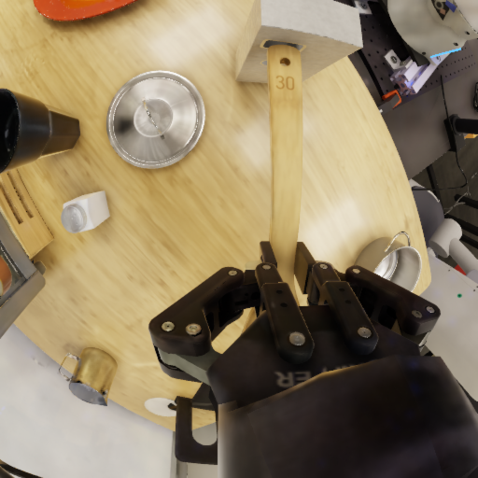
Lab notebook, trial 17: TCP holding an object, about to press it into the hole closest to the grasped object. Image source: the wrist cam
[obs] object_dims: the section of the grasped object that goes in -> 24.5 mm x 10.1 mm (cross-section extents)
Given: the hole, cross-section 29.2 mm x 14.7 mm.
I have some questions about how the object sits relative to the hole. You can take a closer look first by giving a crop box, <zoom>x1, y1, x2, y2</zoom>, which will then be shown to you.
<zoom>210, 20, 350, 160</zoom>
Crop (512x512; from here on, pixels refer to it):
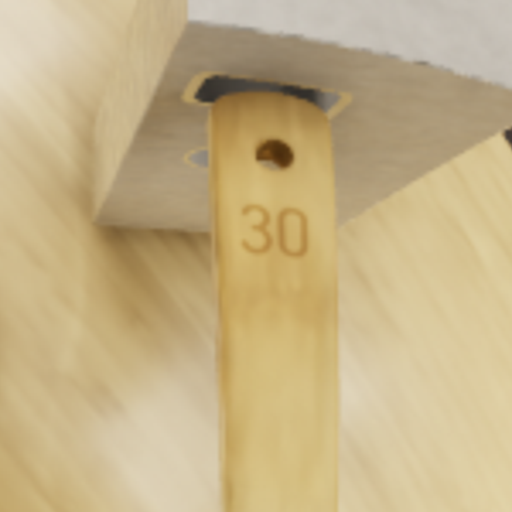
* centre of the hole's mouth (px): (267, 96)
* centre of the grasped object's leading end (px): (266, 99)
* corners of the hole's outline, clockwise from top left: (207, 74), (345, 94), (320, 118), (191, 100)
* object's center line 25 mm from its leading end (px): (271, 197)
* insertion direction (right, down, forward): [0.00, -0.93, -0.36]
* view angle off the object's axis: 57°
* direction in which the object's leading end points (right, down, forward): [0.01, -0.98, -0.22]
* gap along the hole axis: 2.5 mm
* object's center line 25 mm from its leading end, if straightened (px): (268, 204)
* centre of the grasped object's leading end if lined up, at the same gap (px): (267, 106)

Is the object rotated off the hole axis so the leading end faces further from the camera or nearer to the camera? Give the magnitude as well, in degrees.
further, 8°

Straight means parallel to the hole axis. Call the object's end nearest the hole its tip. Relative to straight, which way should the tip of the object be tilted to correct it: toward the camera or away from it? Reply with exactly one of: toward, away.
toward

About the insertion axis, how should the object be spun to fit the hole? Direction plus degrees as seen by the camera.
CW 7°

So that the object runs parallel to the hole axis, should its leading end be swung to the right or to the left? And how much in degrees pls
right, 1°

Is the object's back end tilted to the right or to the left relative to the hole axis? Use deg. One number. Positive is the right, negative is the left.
1

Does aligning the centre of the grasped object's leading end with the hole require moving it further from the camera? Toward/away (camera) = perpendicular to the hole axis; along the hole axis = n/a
yes

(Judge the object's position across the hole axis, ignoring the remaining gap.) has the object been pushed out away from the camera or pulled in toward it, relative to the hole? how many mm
pulled in toward the camera, 3.8 mm
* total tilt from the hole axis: 8°
